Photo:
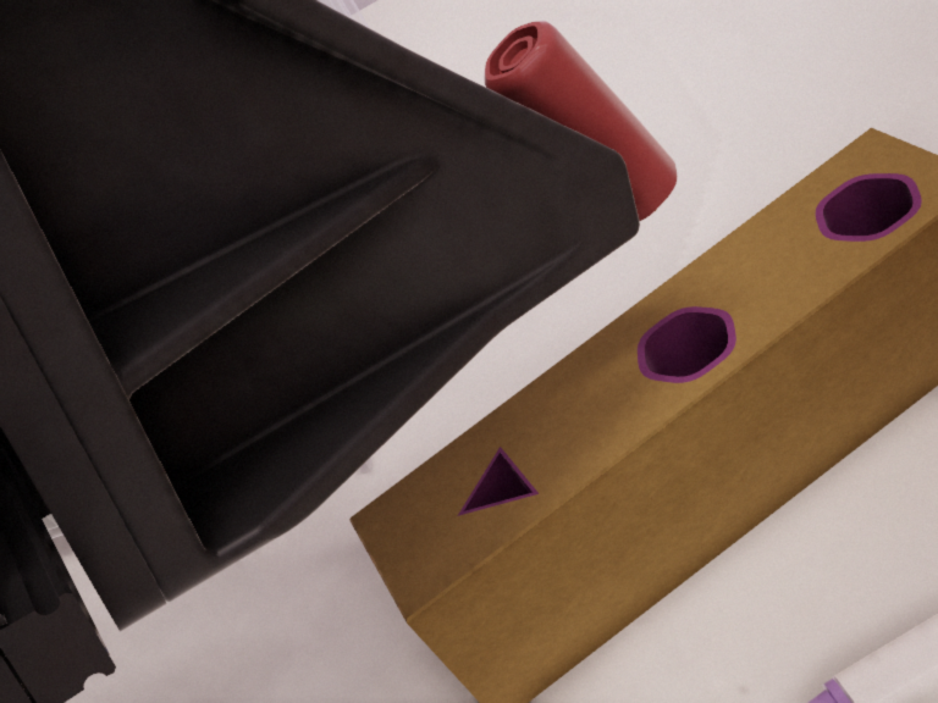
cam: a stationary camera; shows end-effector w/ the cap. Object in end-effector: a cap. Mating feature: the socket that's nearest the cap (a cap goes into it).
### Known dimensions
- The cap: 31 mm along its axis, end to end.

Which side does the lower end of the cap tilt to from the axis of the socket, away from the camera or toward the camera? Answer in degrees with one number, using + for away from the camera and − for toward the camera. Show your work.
If it were straight, the cap would be seen about 56° from end-on
It's seen about 55° from end-on
Its top leans 56 - 55 = 1° toward the camera, so its lower end points away from the camera
Answer: 1
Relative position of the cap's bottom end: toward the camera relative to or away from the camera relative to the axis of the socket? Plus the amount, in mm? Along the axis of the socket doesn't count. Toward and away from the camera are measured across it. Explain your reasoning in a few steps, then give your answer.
Lower end at (642, 192), socket at (685, 343)
Gap along the axis ≈ 29.2 mm
Pushed straight in, it lands at (705, 327)
Its miss has a component of 6.3 px away from the camera
Scale that way ≈ 4.11 px/mm
Offset = 6.3 / 4.11 = 1.5 mm
Answer: away, 1.5 mm
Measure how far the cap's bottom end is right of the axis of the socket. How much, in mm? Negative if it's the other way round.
4.0
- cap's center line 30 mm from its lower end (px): (515, 53)
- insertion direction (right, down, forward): [0.44, 0.67, 0.60]
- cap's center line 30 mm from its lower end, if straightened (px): (561, 18)
